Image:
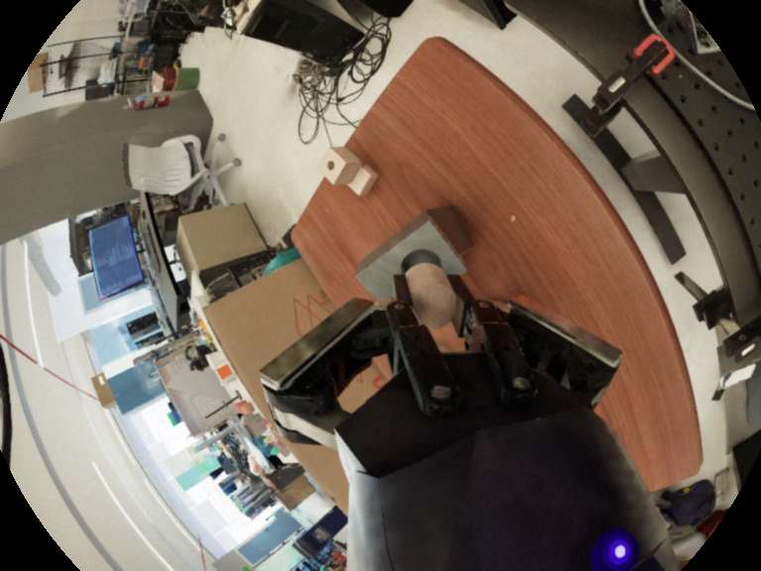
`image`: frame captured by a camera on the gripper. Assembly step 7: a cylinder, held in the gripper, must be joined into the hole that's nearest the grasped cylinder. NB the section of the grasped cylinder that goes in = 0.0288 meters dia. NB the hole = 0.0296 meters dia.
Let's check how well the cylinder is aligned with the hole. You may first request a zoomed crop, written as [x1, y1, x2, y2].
[380, 230, 480, 330]
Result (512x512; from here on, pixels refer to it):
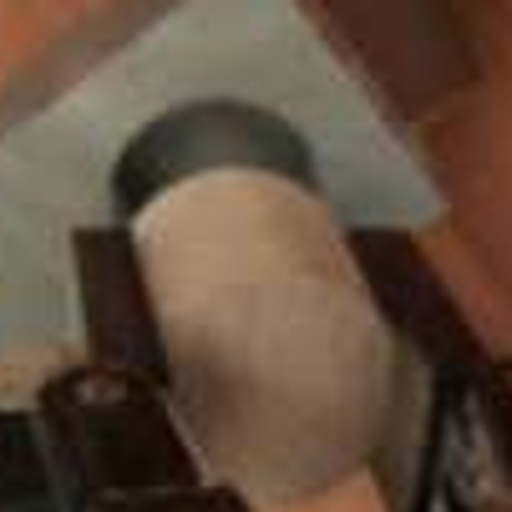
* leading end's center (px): (230, 276)
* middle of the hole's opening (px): (216, 199)
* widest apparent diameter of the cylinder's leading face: 233 px
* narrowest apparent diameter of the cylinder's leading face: 207 px
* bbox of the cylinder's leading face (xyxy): [114, 168, 343, 378]
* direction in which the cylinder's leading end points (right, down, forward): [-0.02, -0.42, 0.91]
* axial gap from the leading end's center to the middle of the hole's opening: 23.7 mm
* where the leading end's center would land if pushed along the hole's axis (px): (218, 201)
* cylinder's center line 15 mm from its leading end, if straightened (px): (238, 333)
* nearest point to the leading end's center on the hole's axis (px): (228, 274)

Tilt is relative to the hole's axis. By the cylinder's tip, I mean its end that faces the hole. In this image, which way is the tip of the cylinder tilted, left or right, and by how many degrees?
Left, 5.1 degrees
